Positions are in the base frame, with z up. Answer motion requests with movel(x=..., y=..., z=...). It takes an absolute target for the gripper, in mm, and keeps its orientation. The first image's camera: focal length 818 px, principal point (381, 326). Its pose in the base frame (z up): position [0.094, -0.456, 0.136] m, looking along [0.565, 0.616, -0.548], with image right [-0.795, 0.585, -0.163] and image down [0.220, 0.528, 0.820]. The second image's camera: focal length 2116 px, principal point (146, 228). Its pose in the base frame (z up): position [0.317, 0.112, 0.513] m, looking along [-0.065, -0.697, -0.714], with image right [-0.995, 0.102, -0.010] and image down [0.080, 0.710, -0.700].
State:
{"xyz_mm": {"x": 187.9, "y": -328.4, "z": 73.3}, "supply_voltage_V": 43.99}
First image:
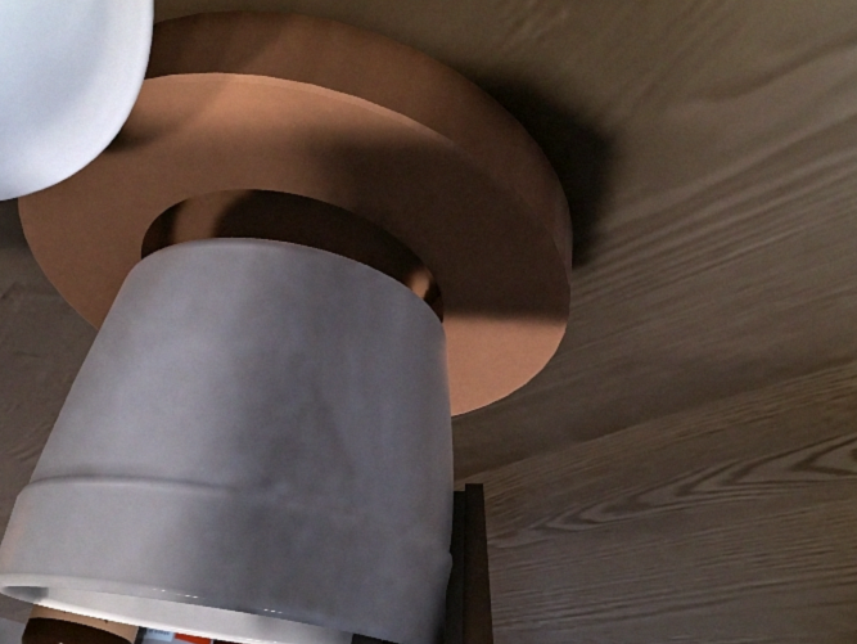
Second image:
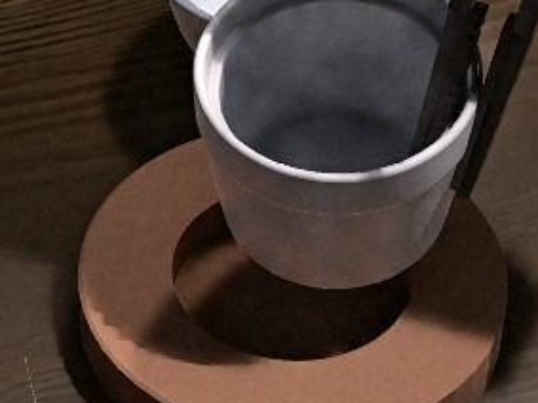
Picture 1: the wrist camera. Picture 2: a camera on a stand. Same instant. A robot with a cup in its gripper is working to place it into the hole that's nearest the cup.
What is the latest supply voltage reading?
43.99 V

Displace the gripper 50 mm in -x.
movel(x=137.9, y=-328.4, z=73.3)
